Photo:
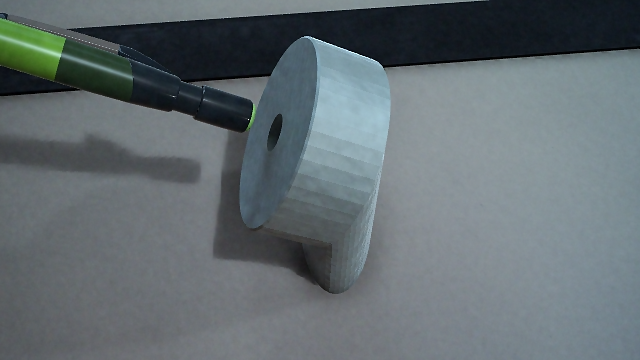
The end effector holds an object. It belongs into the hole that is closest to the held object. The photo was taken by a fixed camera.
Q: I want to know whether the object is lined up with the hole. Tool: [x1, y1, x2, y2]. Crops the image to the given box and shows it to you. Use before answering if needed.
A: [120, 20, 340, 240]
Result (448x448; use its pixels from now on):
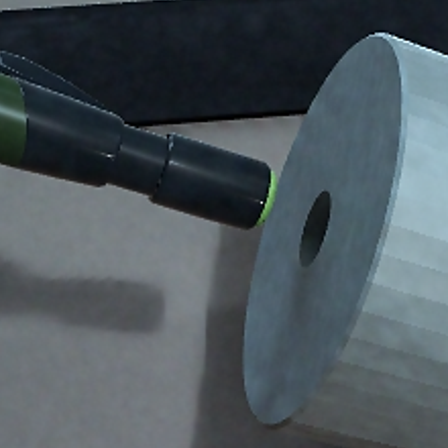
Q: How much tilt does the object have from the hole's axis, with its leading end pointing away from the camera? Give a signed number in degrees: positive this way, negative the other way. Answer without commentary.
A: 0.3
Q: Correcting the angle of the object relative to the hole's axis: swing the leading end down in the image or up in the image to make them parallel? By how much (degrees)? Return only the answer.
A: 0.0°
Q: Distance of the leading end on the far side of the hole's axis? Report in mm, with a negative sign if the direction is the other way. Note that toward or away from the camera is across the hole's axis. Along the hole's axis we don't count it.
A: 1
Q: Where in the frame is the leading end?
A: (269, 201)
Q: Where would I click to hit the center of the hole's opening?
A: (314, 229)
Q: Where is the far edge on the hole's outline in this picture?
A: (304, 225)
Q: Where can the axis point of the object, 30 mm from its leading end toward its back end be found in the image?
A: (54, 135)
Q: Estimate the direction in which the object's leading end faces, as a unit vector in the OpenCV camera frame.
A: [0.90, 0.25, 0.36]
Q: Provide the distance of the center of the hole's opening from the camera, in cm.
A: 19.4 cm
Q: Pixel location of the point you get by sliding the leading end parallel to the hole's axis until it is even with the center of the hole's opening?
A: (316, 215)
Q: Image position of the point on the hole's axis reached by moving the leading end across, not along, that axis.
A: (268, 215)
